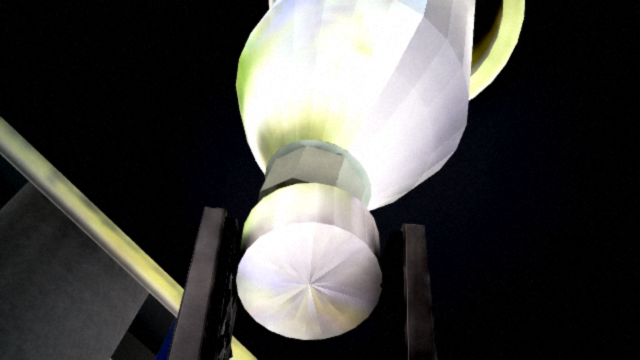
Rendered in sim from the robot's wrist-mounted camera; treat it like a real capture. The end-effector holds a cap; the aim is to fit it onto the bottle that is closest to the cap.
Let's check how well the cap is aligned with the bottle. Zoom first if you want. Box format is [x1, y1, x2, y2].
[190, 120, 400, 330]
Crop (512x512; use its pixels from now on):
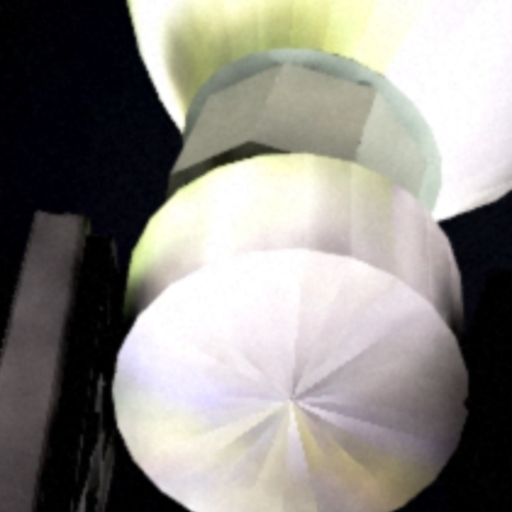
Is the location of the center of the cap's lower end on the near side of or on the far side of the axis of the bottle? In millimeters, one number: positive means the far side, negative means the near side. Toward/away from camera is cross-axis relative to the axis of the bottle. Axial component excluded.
-1.3
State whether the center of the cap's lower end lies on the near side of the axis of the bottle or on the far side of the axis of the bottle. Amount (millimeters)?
Near side, 1.3 mm
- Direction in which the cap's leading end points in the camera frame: [0.00, -0.47, 0.88]
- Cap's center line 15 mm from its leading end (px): (291, 389)
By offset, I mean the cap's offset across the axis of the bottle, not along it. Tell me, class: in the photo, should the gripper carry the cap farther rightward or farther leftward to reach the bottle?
It should carry it farther leftward.
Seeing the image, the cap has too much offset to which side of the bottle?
The right
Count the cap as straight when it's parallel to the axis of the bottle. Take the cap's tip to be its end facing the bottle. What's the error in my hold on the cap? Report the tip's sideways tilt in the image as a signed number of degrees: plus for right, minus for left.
-10°
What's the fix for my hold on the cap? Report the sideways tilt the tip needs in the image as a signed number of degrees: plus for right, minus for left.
10°
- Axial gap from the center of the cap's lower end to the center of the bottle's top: 5.2 mm
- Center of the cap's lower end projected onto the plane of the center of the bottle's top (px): (307, 247)
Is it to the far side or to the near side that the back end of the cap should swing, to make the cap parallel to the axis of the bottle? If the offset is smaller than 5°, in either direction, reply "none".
Far side
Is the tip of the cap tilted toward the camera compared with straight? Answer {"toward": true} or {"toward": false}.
{"toward": false}
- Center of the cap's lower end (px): (294, 285)
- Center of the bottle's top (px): (276, 247)
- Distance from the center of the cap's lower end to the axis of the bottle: 2.9 mm
